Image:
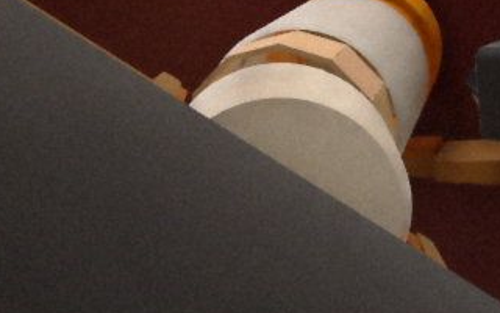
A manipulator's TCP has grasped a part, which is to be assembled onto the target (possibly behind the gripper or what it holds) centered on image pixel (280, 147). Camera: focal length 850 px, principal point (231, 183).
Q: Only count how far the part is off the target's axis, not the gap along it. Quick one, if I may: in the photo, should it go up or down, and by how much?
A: Up, 3.6 mm

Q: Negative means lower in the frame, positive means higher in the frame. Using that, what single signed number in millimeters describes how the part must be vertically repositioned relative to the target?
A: +3.6 mm

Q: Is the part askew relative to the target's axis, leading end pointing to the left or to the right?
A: Left
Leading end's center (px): (279, 179)
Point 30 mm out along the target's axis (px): (240, 191)
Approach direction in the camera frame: [0.31, -0.33, 0.89]
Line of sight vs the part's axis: 19 deg
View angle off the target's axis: 23 deg
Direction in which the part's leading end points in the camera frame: [0.06, -0.33, 0.94]
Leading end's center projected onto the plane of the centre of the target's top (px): (292, 164)
